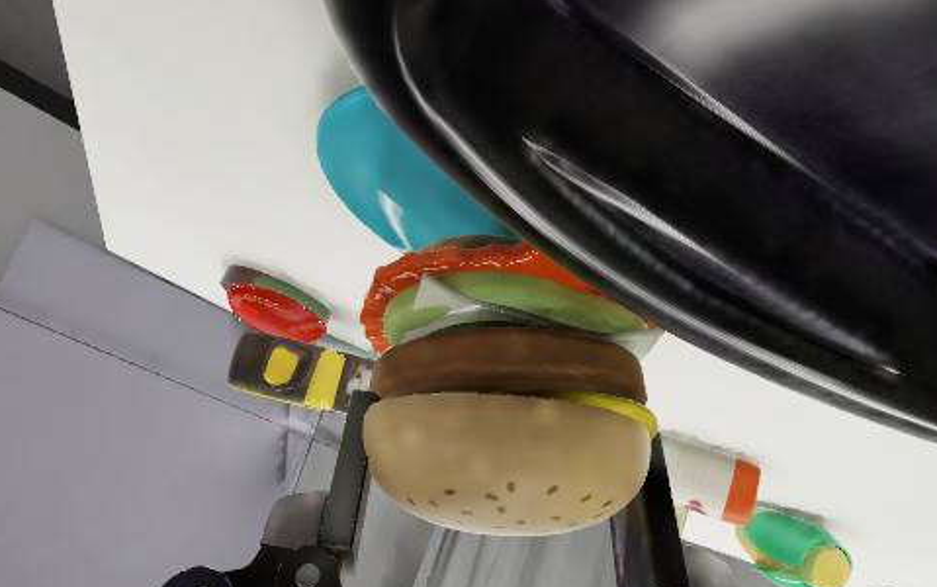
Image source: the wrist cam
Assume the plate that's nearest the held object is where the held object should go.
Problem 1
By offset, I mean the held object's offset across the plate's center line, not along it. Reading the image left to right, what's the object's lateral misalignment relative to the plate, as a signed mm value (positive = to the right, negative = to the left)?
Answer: +3.5 mm
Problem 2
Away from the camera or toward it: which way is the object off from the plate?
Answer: away
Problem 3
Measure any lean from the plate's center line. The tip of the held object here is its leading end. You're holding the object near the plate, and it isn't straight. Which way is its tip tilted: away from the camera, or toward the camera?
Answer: away
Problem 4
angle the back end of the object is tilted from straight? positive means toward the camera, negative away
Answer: +9.8°
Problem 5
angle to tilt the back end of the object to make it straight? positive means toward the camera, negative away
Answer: -9.8°
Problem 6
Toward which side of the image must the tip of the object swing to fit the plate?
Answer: Right
